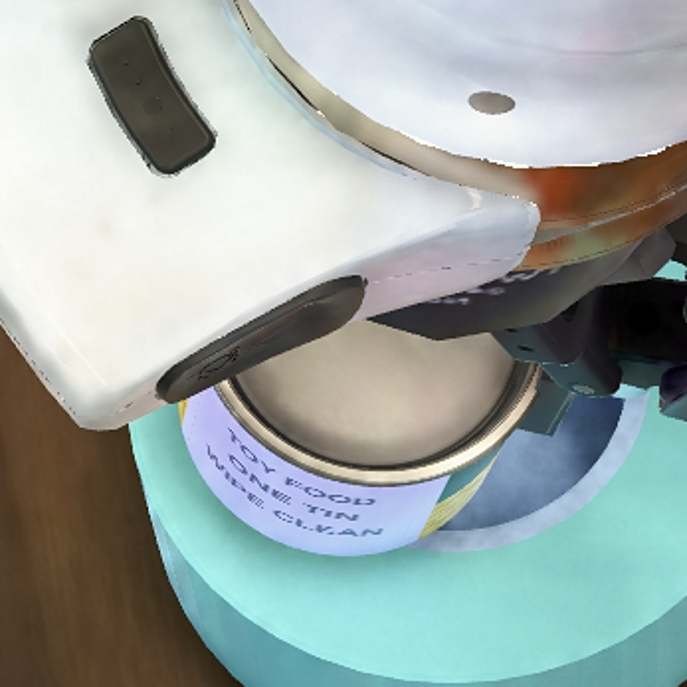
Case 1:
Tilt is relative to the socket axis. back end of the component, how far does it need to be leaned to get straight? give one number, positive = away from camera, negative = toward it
+8.8°

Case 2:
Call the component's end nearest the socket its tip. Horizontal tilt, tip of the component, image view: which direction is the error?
Left

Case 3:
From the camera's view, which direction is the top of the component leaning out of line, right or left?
Right

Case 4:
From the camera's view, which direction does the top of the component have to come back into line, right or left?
Left

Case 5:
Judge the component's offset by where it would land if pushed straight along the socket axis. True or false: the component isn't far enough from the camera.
True

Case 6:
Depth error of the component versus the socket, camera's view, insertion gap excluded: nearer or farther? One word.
nearer

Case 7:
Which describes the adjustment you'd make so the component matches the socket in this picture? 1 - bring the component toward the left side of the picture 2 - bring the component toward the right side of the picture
2

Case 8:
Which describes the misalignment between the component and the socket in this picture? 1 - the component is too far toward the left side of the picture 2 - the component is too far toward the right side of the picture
1

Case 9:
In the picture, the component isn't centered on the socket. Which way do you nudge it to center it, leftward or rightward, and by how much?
Rightward, 22.4 mm
